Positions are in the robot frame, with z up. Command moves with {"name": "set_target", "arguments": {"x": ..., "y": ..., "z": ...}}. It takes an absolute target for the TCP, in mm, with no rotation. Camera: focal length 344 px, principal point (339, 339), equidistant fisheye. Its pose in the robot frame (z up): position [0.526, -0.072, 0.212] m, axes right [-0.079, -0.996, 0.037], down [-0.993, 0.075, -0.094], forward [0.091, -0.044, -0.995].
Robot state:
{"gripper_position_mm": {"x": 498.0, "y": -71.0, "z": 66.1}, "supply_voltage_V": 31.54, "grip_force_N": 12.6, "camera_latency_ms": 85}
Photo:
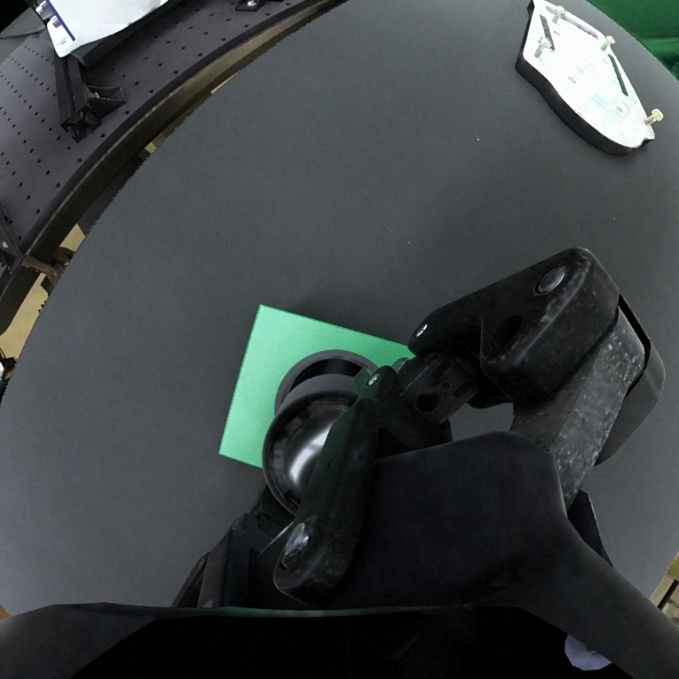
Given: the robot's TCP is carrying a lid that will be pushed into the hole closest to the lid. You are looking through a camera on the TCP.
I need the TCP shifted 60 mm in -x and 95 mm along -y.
{"name": "set_target", "arguments": {"x": 438.0, "y": -166.0, "z": 66.1}}
